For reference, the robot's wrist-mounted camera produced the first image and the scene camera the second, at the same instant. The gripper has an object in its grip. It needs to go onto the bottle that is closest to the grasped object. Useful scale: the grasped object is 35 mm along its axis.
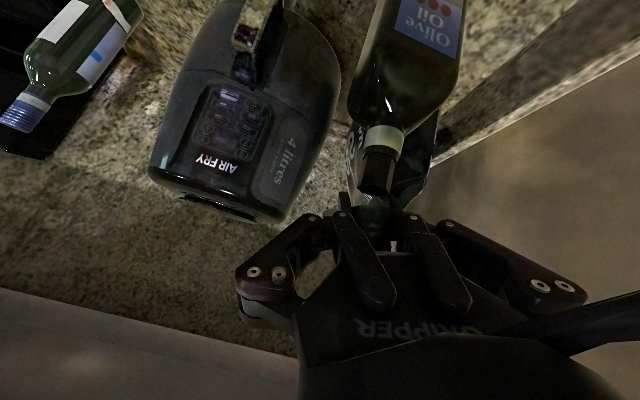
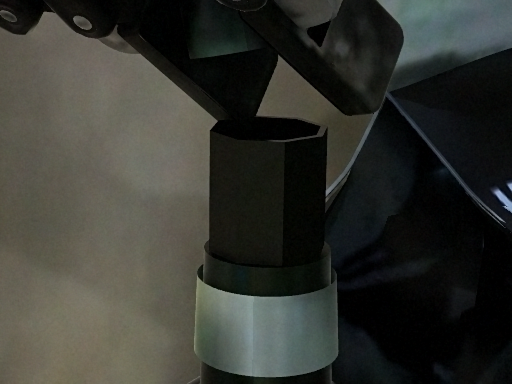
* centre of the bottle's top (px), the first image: (372, 190)
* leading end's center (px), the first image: (367, 210)
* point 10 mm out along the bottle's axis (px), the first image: (369, 202)
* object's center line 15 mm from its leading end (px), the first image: (368, 230)
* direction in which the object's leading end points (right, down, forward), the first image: [0.05, -0.95, 0.32]
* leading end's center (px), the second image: (263, 45)
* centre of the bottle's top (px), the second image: (269, 128)
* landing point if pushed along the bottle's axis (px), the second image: (261, 131)
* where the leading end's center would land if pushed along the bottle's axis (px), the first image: (372, 188)
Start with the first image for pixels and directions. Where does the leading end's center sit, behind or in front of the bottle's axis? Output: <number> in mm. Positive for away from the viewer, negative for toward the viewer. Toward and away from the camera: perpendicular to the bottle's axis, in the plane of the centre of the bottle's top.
-3.4
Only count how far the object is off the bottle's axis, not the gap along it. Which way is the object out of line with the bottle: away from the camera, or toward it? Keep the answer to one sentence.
It is out of line toward the camera.
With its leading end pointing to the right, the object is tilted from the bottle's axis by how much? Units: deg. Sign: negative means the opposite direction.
-13.3
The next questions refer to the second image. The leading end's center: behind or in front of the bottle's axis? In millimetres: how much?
in front, 3.0 mm
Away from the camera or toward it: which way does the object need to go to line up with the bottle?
away
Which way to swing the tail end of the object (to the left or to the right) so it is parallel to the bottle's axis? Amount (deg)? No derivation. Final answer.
right, 11.3°
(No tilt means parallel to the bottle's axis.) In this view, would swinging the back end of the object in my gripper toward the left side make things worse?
Yes
